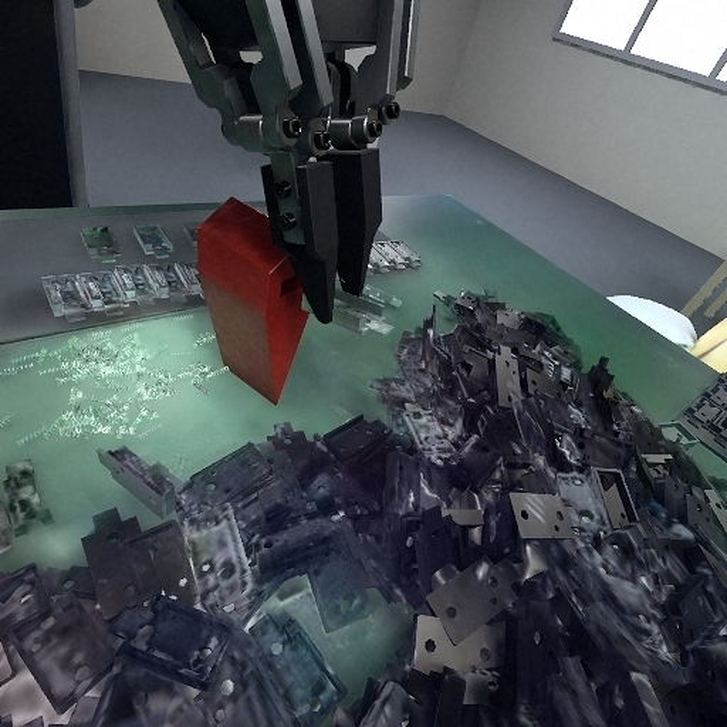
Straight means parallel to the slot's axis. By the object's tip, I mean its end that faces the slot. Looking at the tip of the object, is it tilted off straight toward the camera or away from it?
Away
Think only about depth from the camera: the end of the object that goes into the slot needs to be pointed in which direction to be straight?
Toward the camera
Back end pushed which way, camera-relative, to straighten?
Away from the camera.
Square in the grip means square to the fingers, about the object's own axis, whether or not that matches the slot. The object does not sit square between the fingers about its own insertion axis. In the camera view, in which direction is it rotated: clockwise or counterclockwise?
Clockwise
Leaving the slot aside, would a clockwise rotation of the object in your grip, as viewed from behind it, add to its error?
Yes
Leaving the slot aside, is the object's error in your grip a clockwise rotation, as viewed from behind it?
Yes
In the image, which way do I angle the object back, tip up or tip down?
Tip up
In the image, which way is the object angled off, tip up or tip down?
Tip down
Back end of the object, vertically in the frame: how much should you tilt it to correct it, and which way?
8.3°, down
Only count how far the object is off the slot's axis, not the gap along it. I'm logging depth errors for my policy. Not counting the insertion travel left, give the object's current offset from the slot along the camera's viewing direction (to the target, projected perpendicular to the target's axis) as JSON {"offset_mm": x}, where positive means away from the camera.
{"offset_mm": 3.6}
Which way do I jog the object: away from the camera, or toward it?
toward
